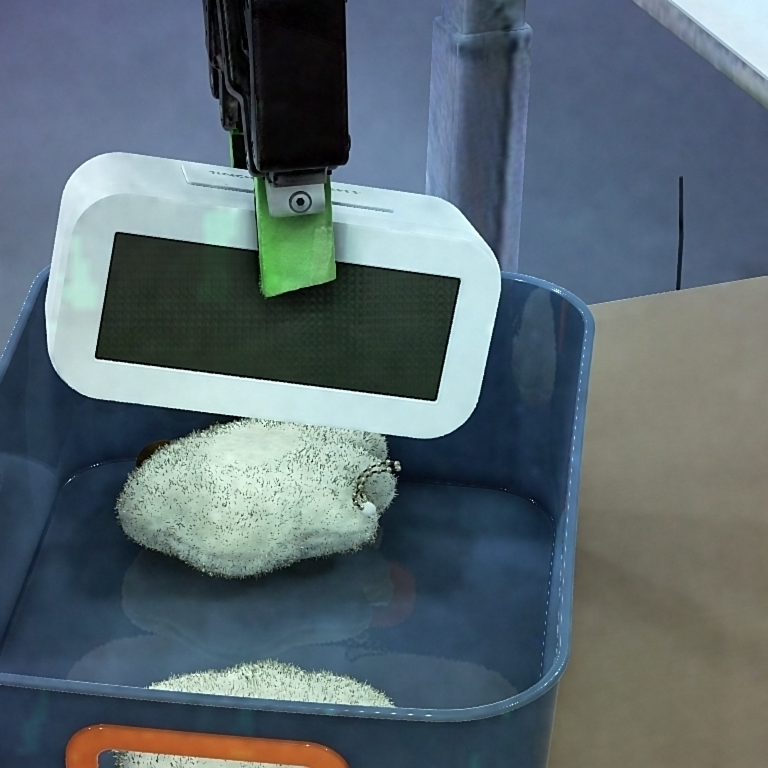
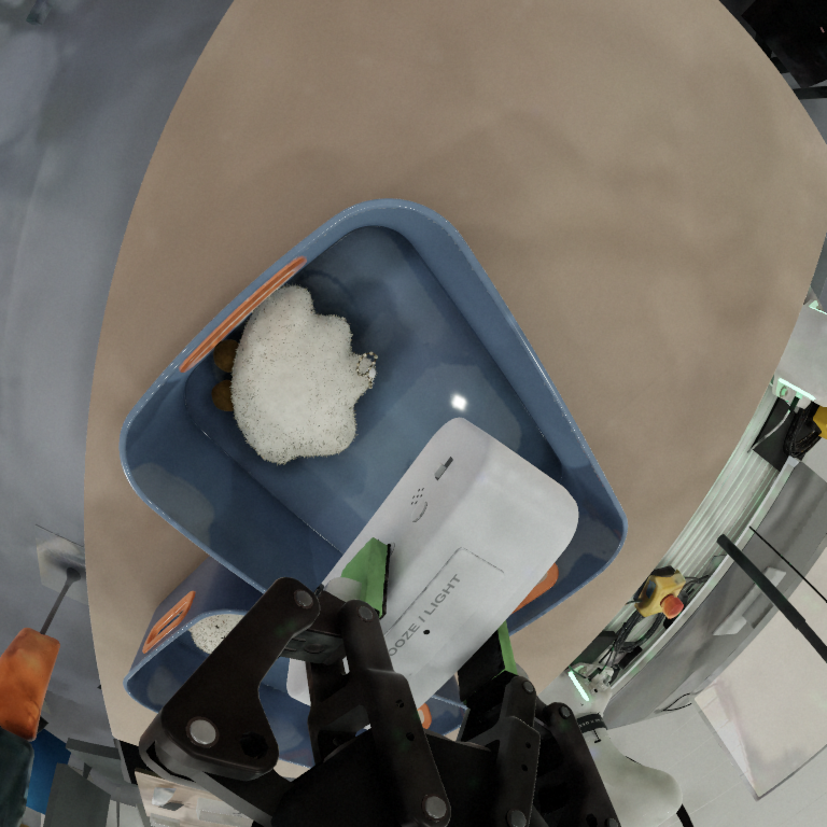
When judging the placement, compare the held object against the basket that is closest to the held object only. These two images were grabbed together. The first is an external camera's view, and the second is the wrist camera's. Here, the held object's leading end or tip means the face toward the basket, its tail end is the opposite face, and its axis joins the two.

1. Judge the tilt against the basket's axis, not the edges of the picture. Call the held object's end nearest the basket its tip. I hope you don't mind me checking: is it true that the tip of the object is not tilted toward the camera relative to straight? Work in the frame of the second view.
Yes

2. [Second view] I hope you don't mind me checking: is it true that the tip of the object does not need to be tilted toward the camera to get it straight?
No

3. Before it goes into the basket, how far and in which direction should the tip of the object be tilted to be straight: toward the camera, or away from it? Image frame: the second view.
14° toward the camera

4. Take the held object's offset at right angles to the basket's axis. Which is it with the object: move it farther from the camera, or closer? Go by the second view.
Move it closer to the camera, 1 mm.

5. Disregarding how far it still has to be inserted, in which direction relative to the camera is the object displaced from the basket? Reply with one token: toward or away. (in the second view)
away

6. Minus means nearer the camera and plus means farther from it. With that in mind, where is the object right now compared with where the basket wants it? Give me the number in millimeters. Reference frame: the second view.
+1 mm

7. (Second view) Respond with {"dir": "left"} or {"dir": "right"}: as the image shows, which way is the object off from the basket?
{"dir": "left"}
